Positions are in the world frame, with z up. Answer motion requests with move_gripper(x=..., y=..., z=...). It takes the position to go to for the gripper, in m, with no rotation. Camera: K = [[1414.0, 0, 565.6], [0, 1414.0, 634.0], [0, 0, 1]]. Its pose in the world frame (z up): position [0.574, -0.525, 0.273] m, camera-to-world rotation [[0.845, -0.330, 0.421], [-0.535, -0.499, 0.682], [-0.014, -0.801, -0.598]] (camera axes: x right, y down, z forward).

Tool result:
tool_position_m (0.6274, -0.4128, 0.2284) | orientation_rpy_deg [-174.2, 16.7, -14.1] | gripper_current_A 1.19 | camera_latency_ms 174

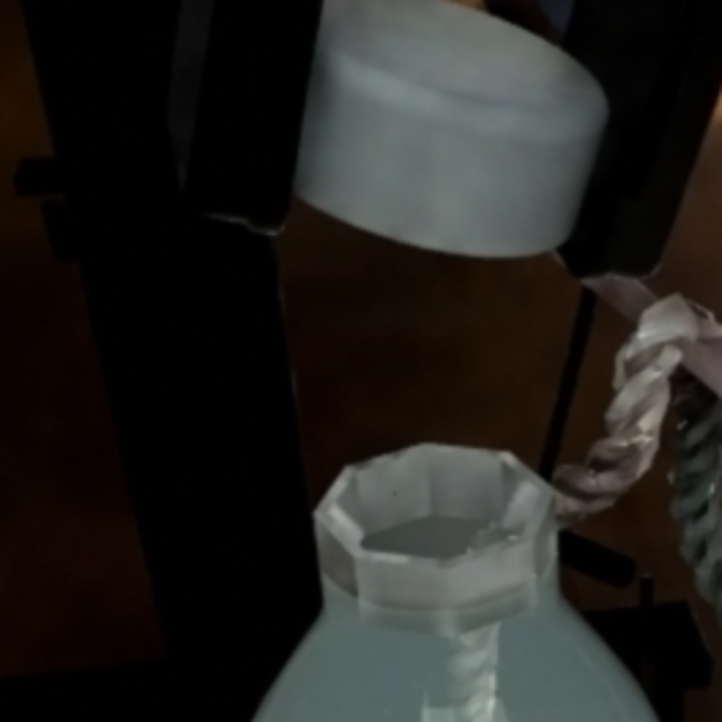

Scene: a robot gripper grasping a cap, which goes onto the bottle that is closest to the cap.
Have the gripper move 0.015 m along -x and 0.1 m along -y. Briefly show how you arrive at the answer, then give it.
Now at (0.6274, -0.4128, 0.2284)
Move by (-0.0150, -0.1000, 0.0000)
x: 0.6274 - 0.0150 = 0.6124
y: -0.4128 - 0.1000 = -0.5128
z: 0.2284 + 0.0000 = 0.2284
Answer: move_gripper(x=0.6124, y=-0.5128, z=0.2284)
